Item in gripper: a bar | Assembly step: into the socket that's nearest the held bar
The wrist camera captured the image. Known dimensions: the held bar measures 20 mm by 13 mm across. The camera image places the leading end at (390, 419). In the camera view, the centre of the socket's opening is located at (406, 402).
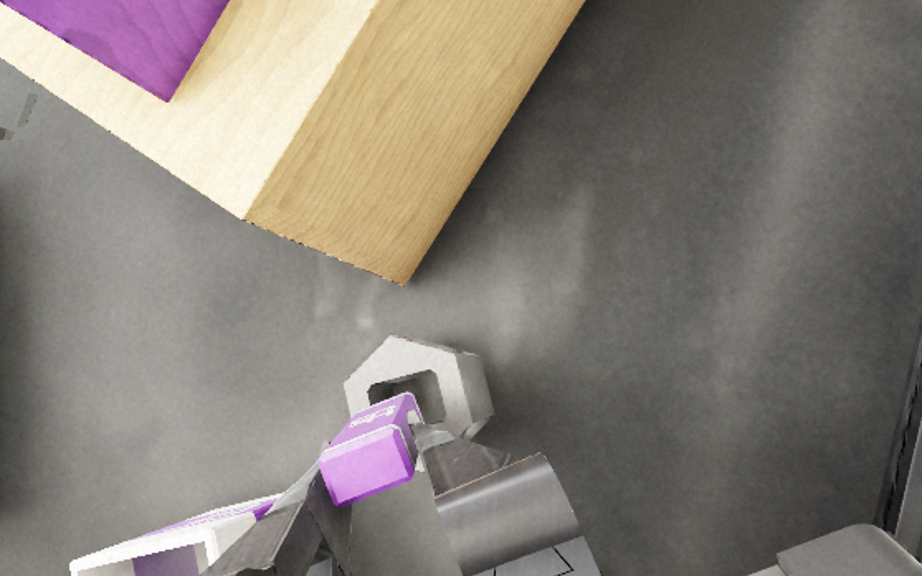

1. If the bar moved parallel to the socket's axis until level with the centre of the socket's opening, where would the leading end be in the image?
(394, 418)
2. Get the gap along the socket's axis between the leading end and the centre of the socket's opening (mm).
4.6
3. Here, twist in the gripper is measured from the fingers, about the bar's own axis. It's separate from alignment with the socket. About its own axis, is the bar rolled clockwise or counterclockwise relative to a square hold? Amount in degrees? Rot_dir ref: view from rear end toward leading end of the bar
1 deg counterclockwise
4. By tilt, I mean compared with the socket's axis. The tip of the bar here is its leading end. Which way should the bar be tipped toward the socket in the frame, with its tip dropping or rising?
dropping
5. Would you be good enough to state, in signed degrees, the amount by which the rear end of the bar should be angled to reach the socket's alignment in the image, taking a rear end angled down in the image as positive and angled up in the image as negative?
-8°
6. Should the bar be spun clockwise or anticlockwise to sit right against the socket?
clockwise
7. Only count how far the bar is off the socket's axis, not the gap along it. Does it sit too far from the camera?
Yes.
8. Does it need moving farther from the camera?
No.
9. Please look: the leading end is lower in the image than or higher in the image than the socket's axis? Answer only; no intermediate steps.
Lower
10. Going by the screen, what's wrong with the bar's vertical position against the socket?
It's low
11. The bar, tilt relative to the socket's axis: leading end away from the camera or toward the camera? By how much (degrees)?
11 deg away
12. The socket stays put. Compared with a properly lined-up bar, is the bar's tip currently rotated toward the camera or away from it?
The tip is rotated 11° away from the camera.
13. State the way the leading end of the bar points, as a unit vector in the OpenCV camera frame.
[0.02, 0.01, 1.00]
